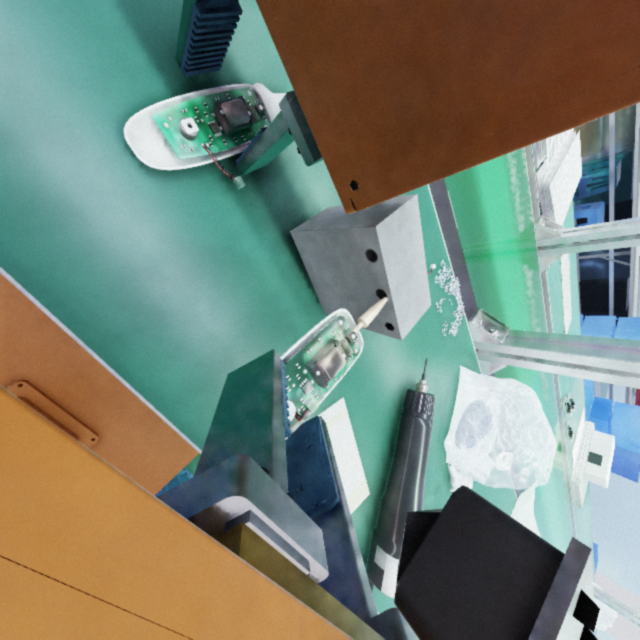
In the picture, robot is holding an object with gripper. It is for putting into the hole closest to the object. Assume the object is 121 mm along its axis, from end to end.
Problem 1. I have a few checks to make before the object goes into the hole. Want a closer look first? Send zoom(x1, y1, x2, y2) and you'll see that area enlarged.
zoom(330, 260, 430, 360)
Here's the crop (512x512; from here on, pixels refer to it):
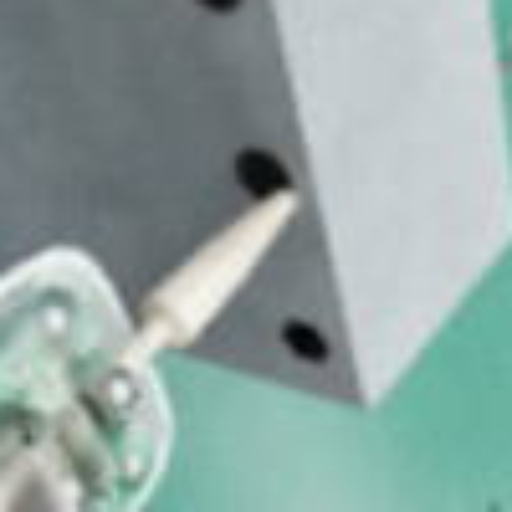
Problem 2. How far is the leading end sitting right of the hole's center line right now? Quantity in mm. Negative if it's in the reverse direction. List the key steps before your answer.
Leading end at [285, 198], hole at [263, 177]
Gap along the axis ≈ 1.5 mm
Pushed straight in, it lands at [291, 191]
Its miss has a component of 30.8 px right
Scale that way ≈ 8.33 px/mm
Offset = 30.8 / 8.33 = 3.7 mm
Answer: 3.7
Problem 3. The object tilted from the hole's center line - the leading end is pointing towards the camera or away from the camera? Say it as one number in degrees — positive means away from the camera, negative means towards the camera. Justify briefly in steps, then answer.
Leading end at [285, 198]
50 mm back along its center line: [18, 475]
If it were straight, that would be at [16, 476]
The difference has a component of 1.9 px towards the camera
At about 3.75 px/mm, that's 1.9 / 3.75 = 0.5 mm
Its tail end leans asin(0.5 / 50) = 1° that way, so its leading end points away from the camera
Answer: 1
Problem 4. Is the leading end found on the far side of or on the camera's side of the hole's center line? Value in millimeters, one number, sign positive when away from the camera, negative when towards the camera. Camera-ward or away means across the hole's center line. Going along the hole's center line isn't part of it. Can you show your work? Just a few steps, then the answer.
Leading end at [285, 198], hole at [263, 177]
Gap along the axis ≈ 1.5 mm
Pushed straight in, it lands at [291, 191]
Its miss has a component of 8.7 px towards the camera
Scale that way ≈ 5.42 px/mm
Offset = 8.7 / 5.42 = 1.6 mm
Answer: -1.6
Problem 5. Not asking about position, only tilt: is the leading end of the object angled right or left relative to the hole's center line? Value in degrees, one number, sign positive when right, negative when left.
0
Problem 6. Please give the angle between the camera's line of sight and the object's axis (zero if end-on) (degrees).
50°
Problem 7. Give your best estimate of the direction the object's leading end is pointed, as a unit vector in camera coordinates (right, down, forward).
[0.66, -0.61, 0.44]
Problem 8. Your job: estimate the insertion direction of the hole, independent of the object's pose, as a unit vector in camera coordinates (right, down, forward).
[0.67, -0.61, 0.43]
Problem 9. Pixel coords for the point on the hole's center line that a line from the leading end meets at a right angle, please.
[256, 184]
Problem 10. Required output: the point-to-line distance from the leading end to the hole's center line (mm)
4.0 mm
